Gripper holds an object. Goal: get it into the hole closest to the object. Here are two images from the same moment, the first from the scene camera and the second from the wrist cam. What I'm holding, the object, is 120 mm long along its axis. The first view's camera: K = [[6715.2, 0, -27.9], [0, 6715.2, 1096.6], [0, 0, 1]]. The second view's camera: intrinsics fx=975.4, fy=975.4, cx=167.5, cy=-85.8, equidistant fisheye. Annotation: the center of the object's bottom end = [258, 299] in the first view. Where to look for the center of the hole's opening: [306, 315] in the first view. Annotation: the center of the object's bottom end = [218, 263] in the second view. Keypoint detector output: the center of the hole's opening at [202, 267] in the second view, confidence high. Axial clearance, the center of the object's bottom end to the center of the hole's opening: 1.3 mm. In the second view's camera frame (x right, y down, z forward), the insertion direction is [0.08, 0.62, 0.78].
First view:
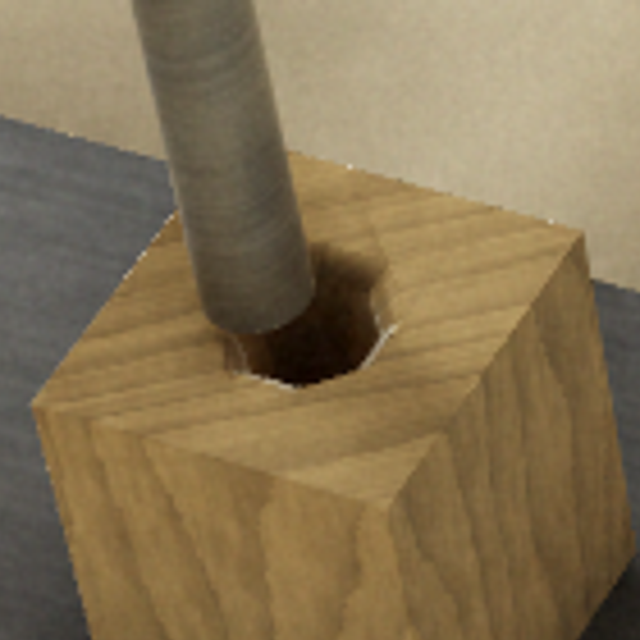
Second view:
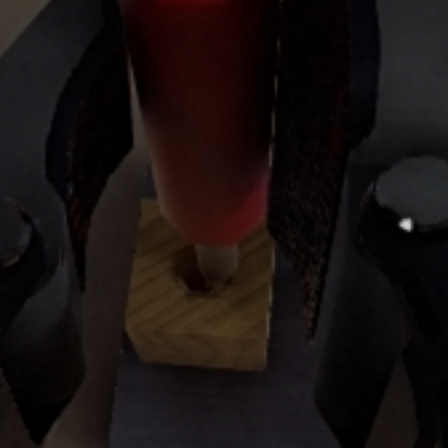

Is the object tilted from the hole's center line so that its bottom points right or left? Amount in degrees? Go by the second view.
Left, 1°
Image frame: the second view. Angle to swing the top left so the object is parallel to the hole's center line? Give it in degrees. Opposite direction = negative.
1
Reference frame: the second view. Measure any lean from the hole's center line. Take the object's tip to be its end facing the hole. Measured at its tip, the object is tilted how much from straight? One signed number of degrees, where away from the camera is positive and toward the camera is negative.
+2°
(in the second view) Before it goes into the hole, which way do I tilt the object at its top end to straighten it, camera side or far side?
Far side
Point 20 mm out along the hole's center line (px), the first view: [263, 113]
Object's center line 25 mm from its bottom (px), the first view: [200, 36]
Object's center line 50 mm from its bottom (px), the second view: [213, 178]
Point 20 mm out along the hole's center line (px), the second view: [197, 236]
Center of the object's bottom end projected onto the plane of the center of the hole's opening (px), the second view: [218, 265]
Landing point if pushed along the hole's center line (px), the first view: [261, 311]
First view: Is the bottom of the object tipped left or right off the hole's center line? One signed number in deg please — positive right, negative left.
0
